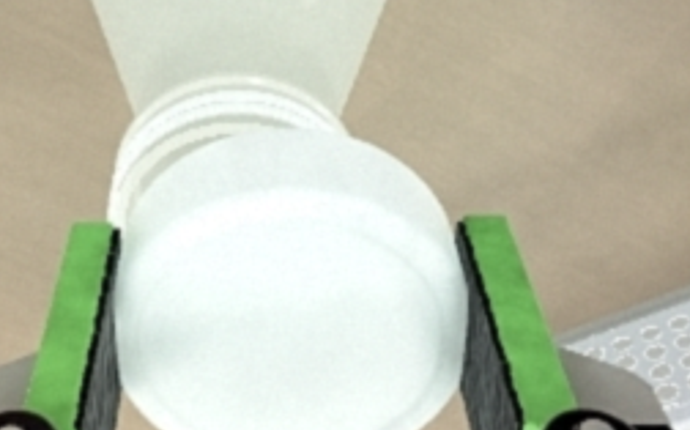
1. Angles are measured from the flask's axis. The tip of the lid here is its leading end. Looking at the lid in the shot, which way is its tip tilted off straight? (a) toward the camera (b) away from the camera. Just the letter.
a
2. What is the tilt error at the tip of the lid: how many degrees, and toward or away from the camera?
2° toward the camera
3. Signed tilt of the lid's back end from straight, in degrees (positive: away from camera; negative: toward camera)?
+2°
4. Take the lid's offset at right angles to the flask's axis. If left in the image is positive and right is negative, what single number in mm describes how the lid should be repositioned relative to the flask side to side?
+8.1 mm
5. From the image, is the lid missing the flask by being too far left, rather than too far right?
No
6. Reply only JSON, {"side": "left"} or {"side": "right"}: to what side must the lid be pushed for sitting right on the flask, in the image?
{"side": "left"}
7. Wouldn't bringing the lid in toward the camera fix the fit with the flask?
No
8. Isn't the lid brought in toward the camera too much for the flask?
Yes
